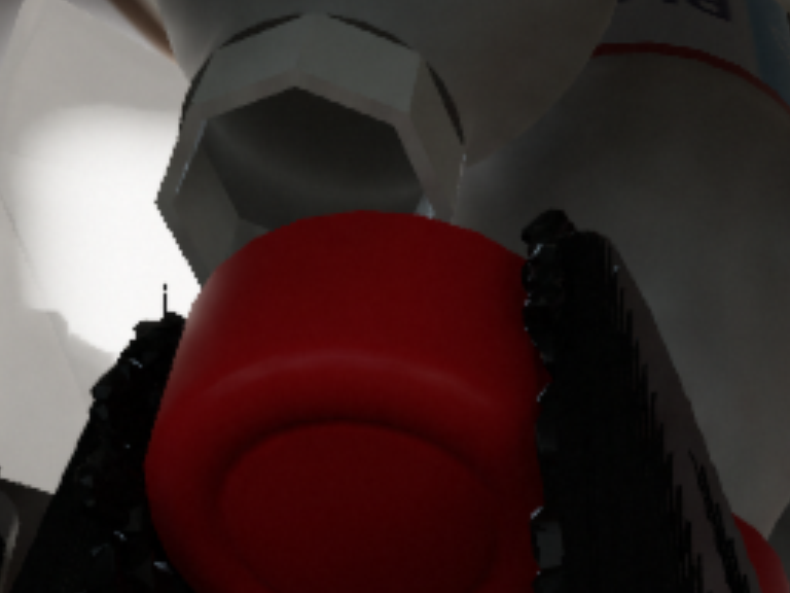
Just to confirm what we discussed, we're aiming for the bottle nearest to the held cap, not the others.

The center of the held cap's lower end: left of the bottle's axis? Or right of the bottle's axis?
Right

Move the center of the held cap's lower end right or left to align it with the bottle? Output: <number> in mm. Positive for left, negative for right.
9.3

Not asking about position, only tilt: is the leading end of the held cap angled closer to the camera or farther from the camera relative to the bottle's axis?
Closer

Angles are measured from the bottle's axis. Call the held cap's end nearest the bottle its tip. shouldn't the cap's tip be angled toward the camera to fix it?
no

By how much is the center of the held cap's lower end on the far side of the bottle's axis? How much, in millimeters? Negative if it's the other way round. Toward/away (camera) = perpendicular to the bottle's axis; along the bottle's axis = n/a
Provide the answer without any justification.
0.6

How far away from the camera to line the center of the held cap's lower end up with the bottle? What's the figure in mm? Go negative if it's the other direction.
-0.6
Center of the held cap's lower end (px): [385, 384]
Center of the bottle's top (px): [300, 208]
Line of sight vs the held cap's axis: 41 degrees
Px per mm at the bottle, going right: 12.5
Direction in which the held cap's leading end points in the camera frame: [0.20, -0.63, 0.75]
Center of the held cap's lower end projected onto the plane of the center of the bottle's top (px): [412, 242]
